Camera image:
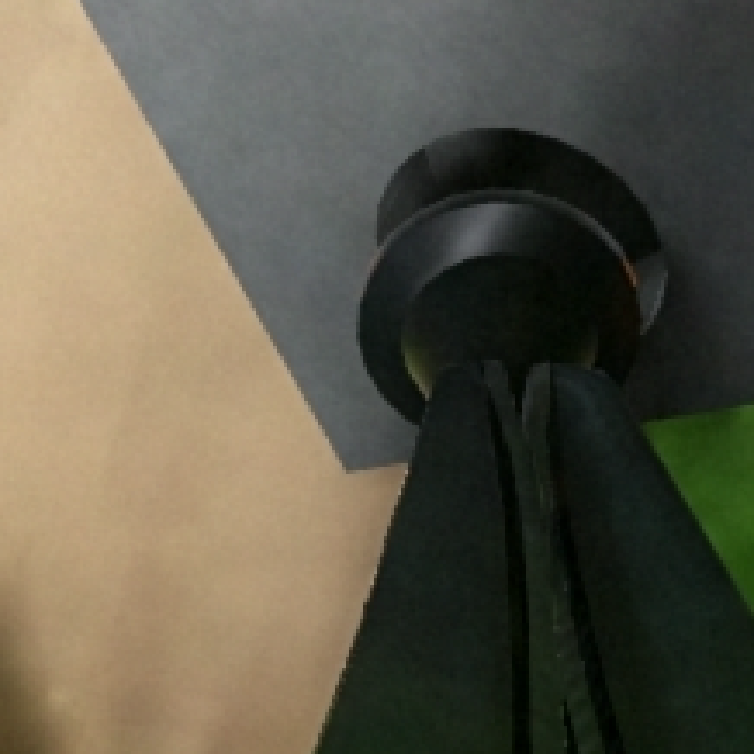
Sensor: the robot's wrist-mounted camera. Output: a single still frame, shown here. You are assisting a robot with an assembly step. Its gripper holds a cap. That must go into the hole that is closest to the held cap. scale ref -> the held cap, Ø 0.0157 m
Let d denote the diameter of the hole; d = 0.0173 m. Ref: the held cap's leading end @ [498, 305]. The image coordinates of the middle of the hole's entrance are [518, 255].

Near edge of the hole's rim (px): [566, 142]
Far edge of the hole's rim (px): [473, 358]
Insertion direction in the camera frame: [0.28, -0.54, 0.79]
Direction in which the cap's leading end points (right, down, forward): [0.00, -0.45, 0.89]
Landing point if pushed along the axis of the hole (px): [518, 257]
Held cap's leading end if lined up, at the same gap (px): [497, 302]
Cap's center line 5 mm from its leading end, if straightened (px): [474, 359]
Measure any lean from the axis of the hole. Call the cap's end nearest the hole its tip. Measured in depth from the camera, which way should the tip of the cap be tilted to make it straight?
Toward the camera
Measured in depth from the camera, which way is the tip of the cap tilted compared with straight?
Away from the camera
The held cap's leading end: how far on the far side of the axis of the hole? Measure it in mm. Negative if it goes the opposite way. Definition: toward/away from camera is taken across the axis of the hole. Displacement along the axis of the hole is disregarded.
+0.2
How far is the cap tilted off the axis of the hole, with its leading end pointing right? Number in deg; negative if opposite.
-12.9
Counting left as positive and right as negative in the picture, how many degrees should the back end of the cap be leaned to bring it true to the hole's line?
12.9°
